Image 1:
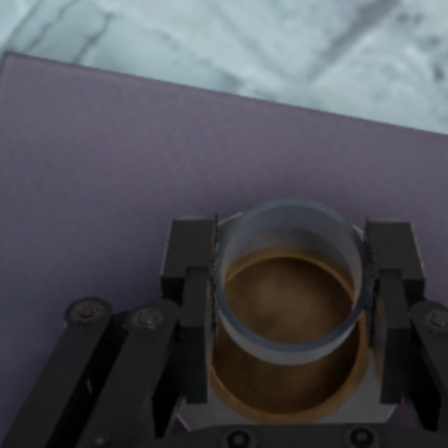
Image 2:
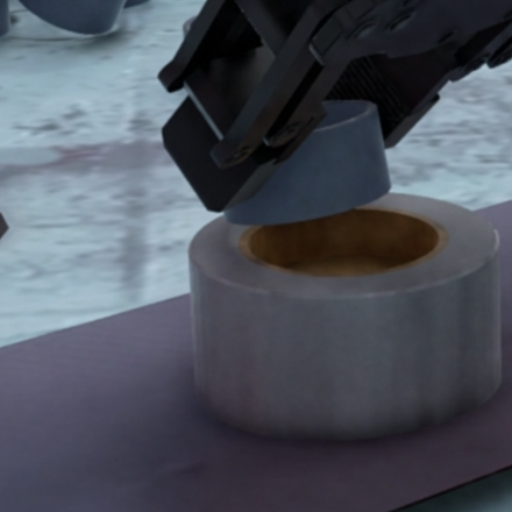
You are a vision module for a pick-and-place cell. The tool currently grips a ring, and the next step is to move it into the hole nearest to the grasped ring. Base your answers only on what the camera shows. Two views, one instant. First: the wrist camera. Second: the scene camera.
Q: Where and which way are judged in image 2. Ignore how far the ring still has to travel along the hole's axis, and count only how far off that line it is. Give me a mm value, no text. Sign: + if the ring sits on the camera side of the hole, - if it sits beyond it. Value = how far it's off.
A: -6

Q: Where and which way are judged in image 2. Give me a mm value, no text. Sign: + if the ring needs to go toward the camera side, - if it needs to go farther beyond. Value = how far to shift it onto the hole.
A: 6

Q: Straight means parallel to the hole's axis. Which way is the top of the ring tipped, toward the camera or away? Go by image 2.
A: away

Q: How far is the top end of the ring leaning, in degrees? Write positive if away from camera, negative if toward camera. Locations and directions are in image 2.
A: +7°

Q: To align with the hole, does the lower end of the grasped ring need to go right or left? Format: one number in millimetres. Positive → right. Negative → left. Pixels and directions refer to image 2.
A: 6

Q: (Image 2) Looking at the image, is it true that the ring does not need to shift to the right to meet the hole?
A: No

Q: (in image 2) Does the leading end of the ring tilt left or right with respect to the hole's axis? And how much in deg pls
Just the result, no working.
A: 8° right
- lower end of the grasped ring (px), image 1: [289, 290]
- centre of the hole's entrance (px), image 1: [285, 334]
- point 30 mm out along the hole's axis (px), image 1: [293, 334]
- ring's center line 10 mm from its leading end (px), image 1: [291, 277]
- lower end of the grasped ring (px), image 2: [307, 201]
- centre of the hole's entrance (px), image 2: [343, 240]
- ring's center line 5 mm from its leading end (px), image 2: [302, 173]
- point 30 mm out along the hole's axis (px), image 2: [337, 72]
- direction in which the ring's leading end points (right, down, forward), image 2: [0.18, 0.96, 0.22]
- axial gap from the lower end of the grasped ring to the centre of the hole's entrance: 5 mm
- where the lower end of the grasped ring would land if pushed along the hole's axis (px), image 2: [308, 228]
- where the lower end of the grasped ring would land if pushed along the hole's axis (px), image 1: [287, 291]

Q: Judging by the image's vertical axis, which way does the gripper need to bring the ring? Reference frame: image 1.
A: Down

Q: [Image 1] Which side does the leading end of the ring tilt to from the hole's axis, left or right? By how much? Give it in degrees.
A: 1° right
